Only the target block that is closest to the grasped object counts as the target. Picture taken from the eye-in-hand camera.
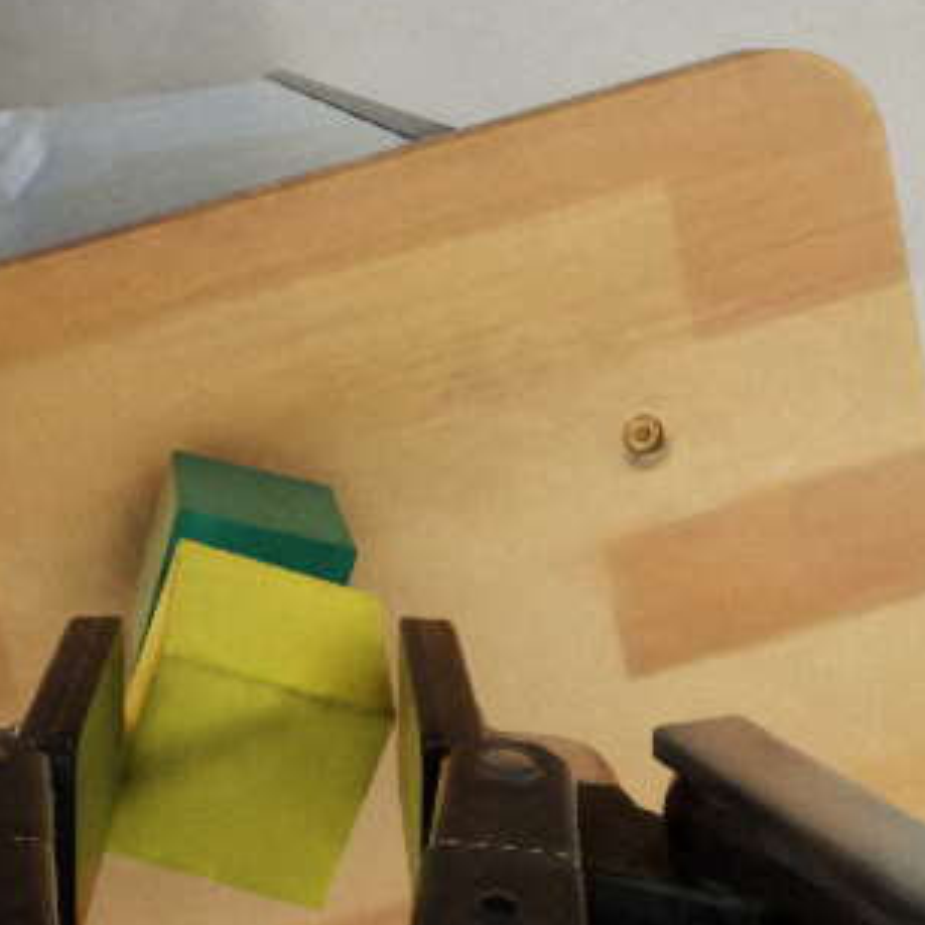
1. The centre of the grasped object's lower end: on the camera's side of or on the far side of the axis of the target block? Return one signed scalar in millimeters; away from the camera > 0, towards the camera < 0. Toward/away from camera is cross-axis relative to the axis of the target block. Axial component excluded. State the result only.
-3.2
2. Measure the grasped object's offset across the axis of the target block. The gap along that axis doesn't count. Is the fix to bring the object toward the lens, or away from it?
Away from the lens, 3.2 mm.
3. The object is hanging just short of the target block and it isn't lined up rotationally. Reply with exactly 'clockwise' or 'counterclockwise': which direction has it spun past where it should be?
clockwise
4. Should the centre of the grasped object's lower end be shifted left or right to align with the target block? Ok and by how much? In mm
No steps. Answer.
right, 0.3 mm
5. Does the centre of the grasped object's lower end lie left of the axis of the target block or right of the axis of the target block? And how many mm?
left, 0.3 mm
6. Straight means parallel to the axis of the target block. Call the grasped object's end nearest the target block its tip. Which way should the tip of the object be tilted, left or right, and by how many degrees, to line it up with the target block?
Left, 7 degrees
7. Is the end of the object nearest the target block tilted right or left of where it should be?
right
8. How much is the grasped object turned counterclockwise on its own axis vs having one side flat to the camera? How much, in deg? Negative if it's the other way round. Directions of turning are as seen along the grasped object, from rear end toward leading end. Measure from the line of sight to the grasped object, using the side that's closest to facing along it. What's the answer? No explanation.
-15
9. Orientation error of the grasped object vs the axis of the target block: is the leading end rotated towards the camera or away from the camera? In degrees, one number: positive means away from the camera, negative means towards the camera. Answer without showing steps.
-3
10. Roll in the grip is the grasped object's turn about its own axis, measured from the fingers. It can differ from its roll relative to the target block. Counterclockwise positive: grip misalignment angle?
-18°
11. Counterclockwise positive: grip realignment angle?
+18°
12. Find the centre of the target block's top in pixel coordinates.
(244, 617)
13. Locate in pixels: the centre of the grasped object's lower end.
(249, 654)
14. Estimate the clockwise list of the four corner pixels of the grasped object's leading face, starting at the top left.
(179, 535), (380, 595), (315, 768), (121, 712)
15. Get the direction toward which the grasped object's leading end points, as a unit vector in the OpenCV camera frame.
[0.02, -0.24, 0.97]
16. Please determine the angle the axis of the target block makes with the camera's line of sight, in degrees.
26 deg
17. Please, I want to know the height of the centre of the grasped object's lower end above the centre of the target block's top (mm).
18.2 mm
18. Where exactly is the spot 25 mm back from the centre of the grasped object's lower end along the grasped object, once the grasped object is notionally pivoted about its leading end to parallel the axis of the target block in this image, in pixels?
(265, 751)
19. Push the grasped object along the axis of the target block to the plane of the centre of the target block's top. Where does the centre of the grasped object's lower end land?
(239, 598)
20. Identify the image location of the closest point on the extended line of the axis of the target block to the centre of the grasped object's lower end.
(254, 675)
